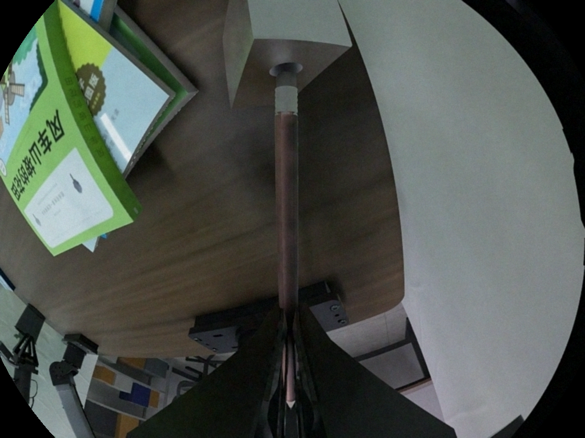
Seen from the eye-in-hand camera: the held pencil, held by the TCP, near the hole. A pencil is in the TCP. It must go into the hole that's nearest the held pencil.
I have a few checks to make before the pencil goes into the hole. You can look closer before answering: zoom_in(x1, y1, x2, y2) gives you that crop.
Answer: zoom_in(240, 30, 340, 130)
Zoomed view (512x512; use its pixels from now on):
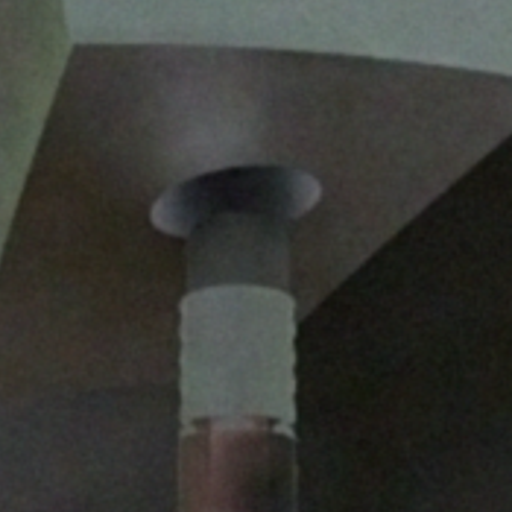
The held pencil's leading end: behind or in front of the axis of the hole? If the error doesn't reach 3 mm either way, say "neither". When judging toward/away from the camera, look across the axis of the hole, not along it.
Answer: neither
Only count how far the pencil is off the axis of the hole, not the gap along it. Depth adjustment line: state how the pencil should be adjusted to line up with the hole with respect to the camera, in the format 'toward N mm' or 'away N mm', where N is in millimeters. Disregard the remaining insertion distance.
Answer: toward 2.2 mm
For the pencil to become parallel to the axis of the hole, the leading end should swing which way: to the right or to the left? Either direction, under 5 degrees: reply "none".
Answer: Left
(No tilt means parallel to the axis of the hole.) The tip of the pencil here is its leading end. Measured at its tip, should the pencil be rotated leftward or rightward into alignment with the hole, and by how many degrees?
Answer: Leftward, 9°
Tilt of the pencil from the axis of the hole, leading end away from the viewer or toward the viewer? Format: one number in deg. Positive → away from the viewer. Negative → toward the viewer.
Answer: -1
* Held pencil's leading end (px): (237, 226)
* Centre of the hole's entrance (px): (236, 203)
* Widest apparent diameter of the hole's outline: 173 px
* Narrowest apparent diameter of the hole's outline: 70 px
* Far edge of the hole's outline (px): (242, 236)
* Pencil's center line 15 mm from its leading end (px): (237, 427)
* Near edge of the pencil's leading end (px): (233, 206)
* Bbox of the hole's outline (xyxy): [150, 164, 321, 238]
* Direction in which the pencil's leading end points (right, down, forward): [-0.01, -0.97, -0.24]
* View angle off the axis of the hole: 64 degrees
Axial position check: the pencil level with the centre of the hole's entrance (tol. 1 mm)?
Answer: Yes
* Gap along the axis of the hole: 0.07 cm
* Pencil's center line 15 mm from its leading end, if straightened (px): (273, 423)
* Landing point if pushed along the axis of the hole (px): (235, 217)
